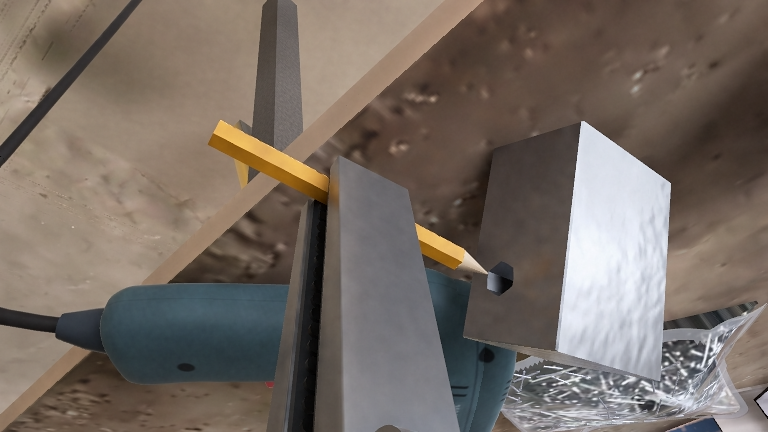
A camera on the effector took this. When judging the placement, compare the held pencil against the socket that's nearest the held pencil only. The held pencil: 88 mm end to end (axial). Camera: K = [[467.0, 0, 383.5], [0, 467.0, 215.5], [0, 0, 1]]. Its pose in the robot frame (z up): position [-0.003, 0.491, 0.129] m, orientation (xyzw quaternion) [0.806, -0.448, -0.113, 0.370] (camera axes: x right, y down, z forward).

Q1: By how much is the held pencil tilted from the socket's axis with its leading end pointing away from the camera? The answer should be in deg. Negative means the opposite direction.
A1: -8.8

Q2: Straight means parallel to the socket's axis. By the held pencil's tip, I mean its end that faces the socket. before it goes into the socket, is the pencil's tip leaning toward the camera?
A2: yes

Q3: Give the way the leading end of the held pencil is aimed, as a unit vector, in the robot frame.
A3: [0.02, -0.98, 0.18]

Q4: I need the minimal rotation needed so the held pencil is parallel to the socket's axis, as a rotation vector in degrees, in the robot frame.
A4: [10, 0, -1]

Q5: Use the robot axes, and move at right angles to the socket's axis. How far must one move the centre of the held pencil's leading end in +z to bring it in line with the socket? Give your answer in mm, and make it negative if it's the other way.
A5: +1.2

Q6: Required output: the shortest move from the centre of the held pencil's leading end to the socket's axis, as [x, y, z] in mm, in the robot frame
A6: [1.0, 0.0, 1.2]

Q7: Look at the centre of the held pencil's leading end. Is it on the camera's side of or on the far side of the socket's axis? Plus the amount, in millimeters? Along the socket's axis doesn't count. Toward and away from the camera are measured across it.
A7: far side, 1.6 mm

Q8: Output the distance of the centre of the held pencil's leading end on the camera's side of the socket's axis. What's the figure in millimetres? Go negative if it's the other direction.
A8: -1.6

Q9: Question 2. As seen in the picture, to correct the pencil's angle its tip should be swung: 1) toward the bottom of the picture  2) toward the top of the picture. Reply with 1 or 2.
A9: 2

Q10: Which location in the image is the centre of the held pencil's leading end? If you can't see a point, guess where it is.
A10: (487, 273)

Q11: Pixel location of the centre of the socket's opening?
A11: (500, 278)

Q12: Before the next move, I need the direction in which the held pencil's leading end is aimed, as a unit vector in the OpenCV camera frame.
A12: [0.83, 0.43, 0.35]

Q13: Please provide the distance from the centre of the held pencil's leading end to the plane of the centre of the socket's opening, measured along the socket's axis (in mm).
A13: 4.2 mm

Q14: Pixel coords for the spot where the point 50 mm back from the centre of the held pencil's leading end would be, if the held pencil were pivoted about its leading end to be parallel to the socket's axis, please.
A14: (350, 222)

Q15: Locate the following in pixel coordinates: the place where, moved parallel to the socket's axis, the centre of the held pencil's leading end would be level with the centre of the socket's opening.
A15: (496, 277)
